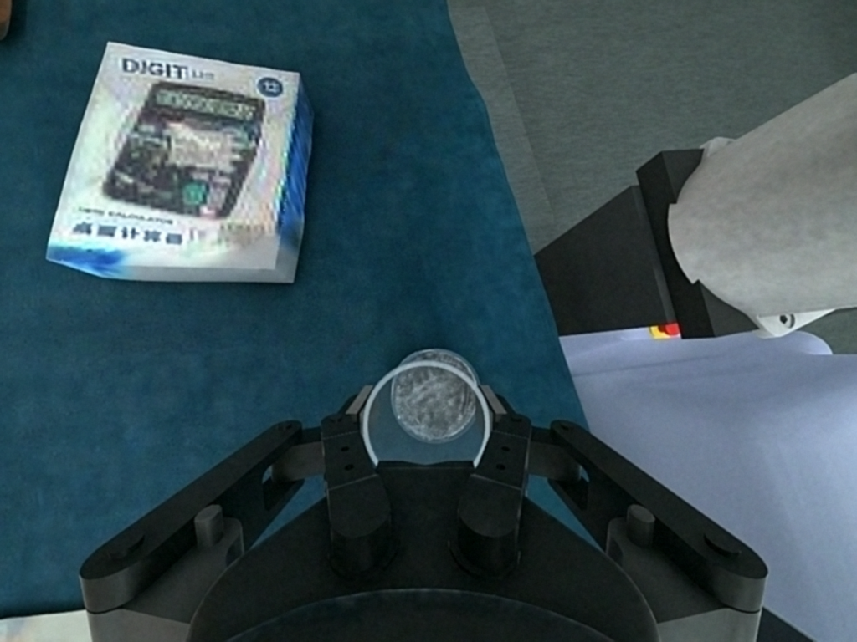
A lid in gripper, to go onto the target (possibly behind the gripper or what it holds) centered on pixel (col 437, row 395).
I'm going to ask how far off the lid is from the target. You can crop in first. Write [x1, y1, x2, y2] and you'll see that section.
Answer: [310, 340, 520, 550]
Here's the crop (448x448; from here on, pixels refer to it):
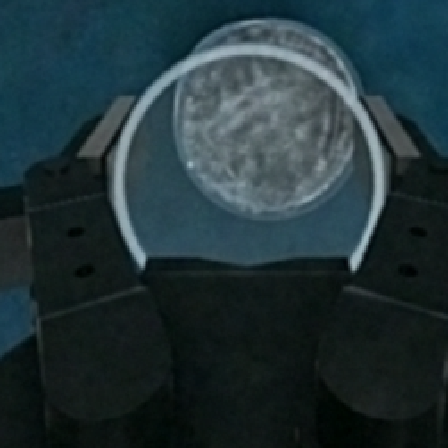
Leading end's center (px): [249, 170]
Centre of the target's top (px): [272, 117]
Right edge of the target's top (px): [368, 115]
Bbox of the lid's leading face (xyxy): [121, 41, 377, 303]
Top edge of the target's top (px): [272, 17]
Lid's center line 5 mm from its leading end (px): [249, 178]
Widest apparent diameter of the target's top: 204 px
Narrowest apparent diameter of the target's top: 193 px
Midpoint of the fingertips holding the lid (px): [249, 133]
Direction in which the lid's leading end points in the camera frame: [0.00, 0.06, 1.00]
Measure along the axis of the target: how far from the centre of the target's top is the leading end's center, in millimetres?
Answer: Can't tell exactly when looking along the axis: about 20 to 38 mm. A look from the side would settle it.
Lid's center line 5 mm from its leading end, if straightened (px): [252, 176]
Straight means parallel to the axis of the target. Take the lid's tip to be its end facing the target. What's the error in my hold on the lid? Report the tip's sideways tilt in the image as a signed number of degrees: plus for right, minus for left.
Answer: 8°
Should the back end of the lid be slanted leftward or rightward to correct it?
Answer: It should be slanted rightward.
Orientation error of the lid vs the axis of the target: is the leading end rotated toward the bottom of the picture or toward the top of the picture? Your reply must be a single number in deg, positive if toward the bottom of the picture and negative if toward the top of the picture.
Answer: -4
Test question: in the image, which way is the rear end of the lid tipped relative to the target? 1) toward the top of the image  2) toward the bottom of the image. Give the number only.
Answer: 2
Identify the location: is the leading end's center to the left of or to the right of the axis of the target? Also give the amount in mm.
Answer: 11.0 mm left
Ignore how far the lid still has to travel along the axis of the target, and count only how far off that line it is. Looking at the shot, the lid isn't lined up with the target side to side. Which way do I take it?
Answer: Right
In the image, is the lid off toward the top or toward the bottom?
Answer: Bottom
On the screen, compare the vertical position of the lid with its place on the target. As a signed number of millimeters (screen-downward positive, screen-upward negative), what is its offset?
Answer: +6.7 mm
